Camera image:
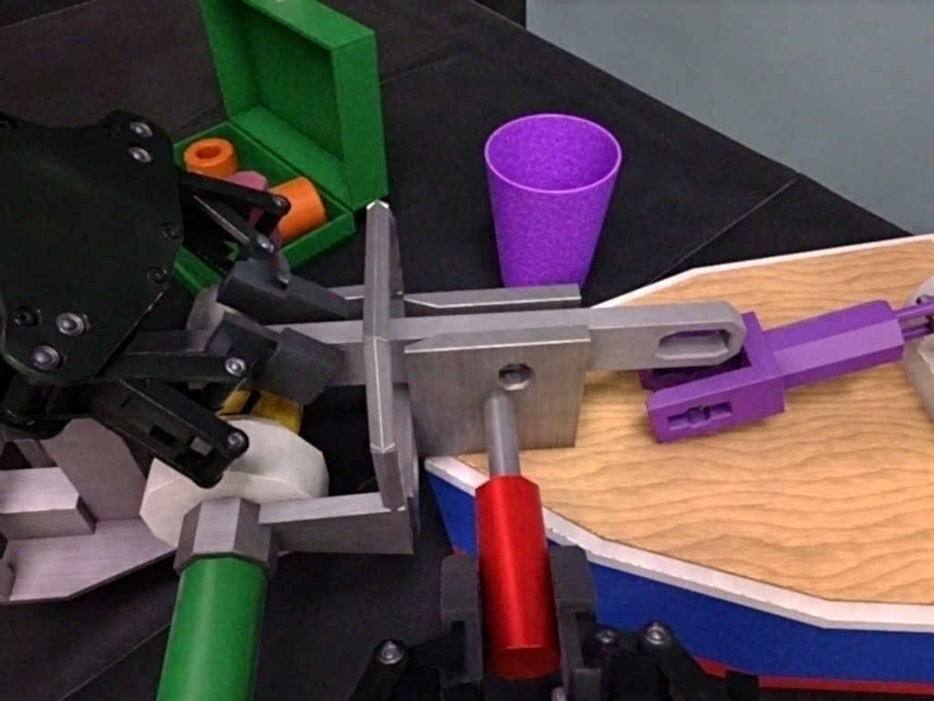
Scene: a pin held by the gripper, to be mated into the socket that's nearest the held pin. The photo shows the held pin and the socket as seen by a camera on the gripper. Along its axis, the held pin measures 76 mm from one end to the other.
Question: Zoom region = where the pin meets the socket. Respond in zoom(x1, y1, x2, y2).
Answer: zoom(410, 330, 560, 480)
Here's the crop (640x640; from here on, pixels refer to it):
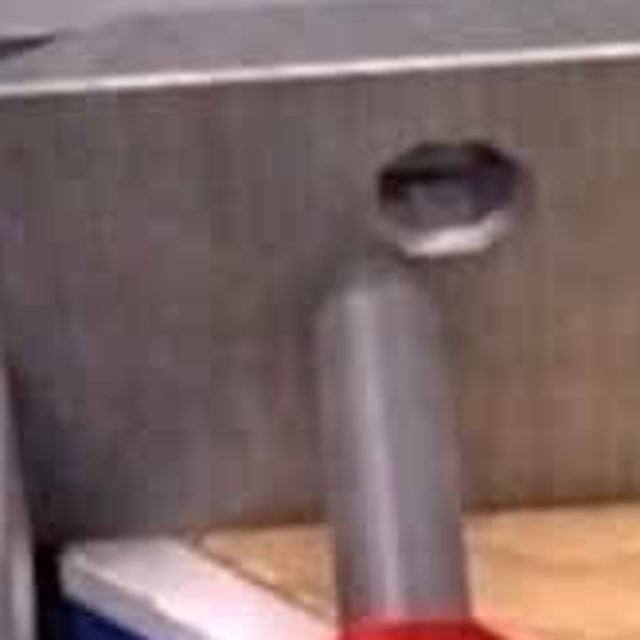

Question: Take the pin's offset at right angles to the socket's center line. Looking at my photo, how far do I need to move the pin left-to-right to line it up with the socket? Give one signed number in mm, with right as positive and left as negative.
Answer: +5.7 mm

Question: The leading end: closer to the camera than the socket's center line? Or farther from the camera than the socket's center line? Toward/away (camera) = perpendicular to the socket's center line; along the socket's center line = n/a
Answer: Farther

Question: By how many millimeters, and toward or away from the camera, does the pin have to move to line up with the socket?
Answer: 4.4 mm toward the camera.

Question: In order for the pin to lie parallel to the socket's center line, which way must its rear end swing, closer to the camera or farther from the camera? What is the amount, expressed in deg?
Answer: Farther, 4°

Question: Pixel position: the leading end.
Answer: (371, 275)

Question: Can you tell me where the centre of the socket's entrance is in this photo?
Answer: (449, 196)

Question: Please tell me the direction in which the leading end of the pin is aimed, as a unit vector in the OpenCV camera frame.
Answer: [-0.04, -0.70, 0.71]

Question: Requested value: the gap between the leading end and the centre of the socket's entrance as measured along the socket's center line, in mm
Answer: 2.3 mm

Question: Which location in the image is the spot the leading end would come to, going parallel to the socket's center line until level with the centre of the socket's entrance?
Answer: (369, 248)

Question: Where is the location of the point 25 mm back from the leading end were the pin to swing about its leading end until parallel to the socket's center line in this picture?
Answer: (407, 600)
